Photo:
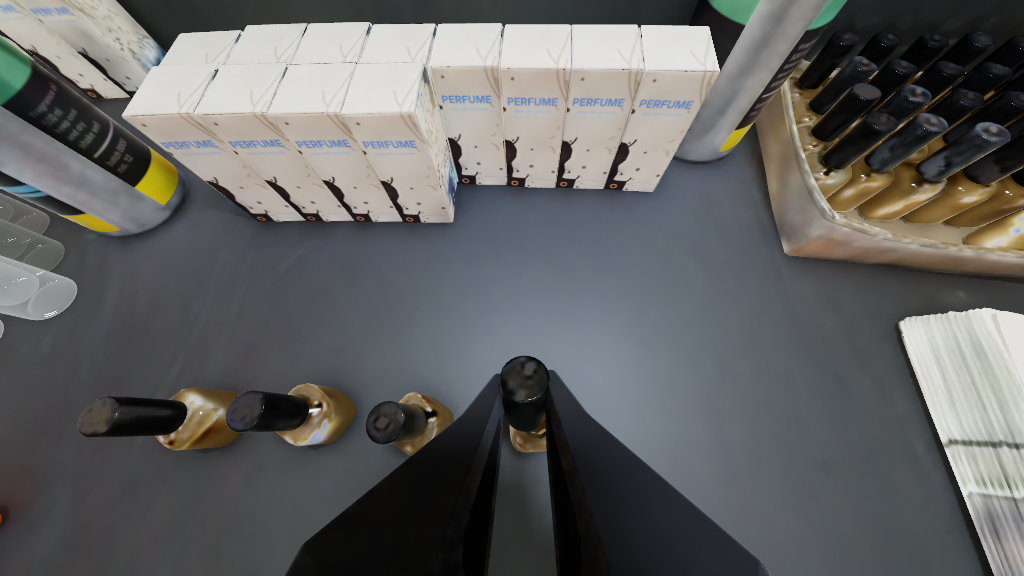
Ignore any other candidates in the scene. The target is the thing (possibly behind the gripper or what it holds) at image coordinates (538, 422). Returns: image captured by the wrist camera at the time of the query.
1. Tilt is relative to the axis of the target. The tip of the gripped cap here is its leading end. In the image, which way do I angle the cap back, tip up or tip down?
Tip up
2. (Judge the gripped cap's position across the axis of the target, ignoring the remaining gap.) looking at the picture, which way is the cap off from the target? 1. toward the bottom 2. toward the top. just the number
2
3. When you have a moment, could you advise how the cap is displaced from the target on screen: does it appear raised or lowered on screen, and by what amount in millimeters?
Raised, 4 mm
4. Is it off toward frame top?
Yes
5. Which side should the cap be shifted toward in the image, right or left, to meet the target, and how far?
Right, 5 mm
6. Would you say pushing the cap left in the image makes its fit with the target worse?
Yes
